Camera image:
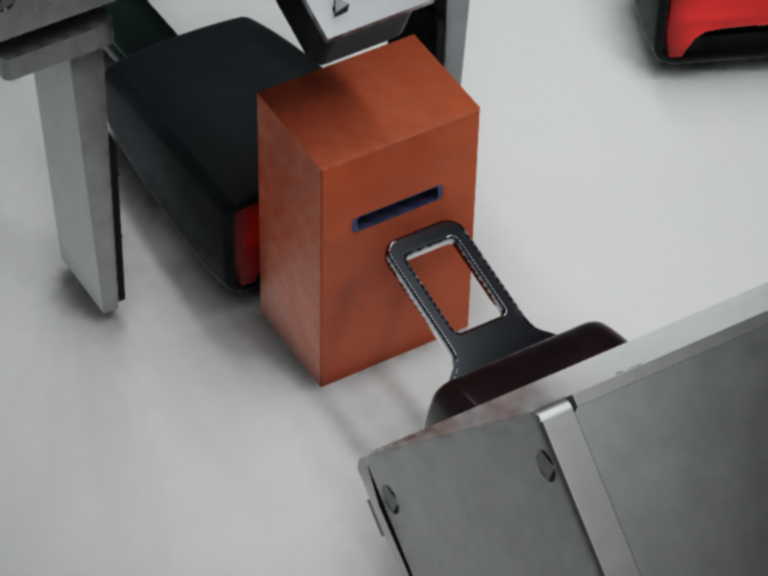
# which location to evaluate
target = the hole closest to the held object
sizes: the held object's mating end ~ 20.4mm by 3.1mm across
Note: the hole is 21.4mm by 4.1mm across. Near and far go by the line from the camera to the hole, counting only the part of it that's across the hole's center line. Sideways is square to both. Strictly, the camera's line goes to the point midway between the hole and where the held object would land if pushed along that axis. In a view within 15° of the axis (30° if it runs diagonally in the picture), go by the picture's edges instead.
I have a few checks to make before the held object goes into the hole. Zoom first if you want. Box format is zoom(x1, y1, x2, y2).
zoom(310, 120, 620, 430)
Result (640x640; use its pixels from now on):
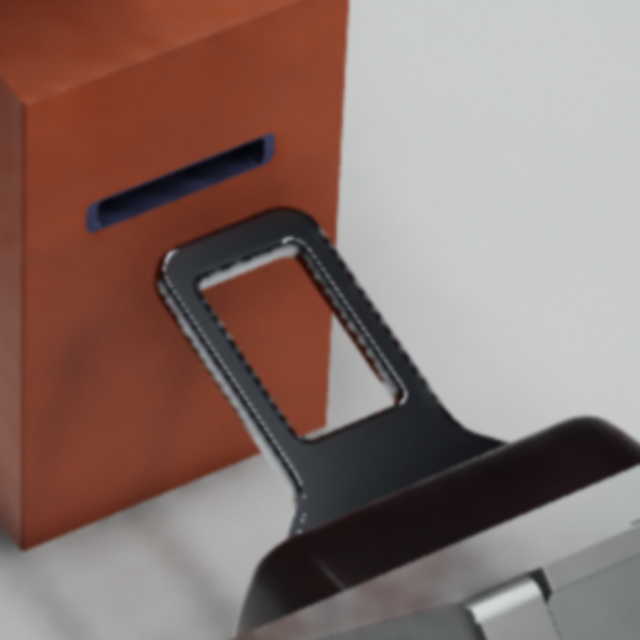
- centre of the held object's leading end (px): [219, 232]
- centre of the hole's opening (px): [181, 183]
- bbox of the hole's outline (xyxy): [97, 136, 264, 229]
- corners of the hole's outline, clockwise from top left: [97, 202], [264, 136], [263, 163], [97, 229]
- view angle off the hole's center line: 52 degrees
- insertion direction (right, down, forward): [-0.51, -0.62, 0.60]
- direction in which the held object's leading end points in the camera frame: [-0.50, -0.76, 0.43]
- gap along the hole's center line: 7 mm
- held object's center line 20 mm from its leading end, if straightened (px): [314, 345]
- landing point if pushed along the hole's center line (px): [185, 191]

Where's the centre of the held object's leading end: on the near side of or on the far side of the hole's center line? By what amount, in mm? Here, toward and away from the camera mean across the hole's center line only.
2 mm to the far side

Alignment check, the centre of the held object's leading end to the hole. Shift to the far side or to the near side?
near side

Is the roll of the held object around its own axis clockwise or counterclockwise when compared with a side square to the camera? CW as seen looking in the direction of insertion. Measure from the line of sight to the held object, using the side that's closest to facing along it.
clockwise

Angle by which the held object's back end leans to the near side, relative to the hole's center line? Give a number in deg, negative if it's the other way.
-11

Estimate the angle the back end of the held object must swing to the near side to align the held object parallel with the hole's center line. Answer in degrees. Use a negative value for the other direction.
11
